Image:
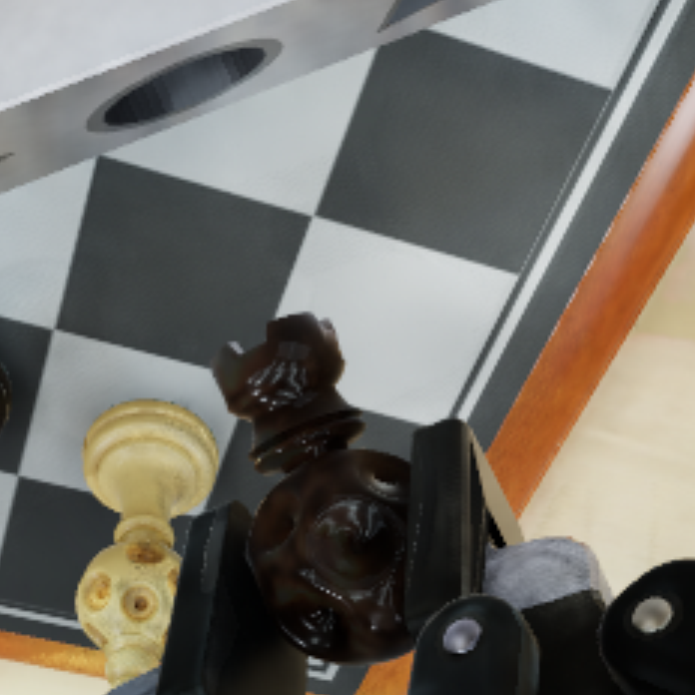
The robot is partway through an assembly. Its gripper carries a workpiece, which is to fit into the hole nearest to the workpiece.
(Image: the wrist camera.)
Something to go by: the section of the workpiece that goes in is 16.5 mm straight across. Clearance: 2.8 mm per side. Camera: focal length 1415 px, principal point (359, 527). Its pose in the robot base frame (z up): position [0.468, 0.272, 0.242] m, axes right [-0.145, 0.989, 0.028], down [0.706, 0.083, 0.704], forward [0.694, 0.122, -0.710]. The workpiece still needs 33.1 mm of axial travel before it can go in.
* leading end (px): (268, 339)
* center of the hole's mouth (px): (184, 87)
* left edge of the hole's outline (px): (103, 121)
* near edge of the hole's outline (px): (177, 67)
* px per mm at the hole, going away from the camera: 1.8
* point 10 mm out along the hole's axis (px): (216, 162)
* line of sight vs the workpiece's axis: 73 degrees
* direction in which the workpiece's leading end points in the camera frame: [-0.37, -0.92, 0.15]
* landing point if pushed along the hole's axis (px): (164, 92)
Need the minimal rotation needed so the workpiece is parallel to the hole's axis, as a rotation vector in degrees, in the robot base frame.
[-7, 13, -3]
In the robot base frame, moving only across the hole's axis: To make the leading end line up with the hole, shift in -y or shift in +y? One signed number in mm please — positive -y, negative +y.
-2
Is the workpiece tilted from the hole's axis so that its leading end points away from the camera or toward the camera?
away
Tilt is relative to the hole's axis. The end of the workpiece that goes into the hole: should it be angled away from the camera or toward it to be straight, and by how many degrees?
Toward the camera, 15°
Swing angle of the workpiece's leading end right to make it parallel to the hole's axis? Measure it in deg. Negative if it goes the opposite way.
-1
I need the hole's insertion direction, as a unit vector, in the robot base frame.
[-0.66, -0.47, -0.58]
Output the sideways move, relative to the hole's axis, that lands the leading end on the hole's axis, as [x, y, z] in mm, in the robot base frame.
[0.2, 2.4, -2.2]
